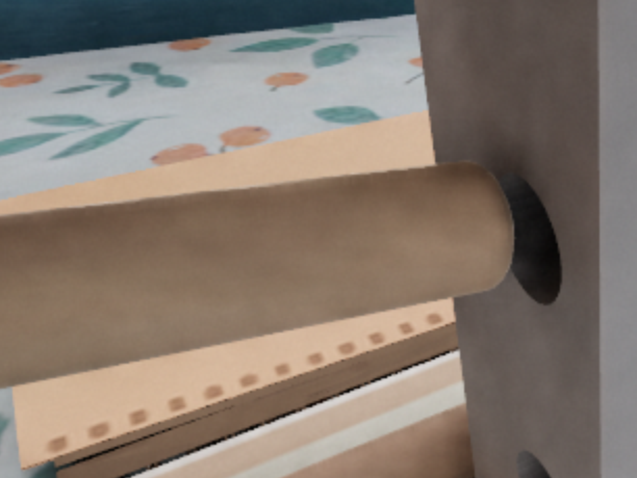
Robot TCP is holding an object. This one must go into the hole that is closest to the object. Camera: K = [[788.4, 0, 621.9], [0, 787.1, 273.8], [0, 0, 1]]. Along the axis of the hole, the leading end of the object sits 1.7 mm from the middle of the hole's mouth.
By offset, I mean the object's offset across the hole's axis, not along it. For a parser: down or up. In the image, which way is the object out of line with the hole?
up
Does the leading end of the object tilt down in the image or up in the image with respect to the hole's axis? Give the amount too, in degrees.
down, 7 deg
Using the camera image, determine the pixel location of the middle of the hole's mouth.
[526, 240]
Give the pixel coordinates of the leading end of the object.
[504, 221]
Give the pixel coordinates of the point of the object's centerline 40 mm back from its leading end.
[145, 278]
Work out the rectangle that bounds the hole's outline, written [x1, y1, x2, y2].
[494, 173, 561, 304]
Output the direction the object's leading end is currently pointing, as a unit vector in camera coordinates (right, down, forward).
[0.86, -0.18, 0.48]
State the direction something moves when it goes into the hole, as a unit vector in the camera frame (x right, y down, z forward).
[0.82, -0.30, 0.48]
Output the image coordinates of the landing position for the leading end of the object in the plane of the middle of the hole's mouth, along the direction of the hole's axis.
[516, 217]
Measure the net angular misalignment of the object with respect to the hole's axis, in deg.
7 deg
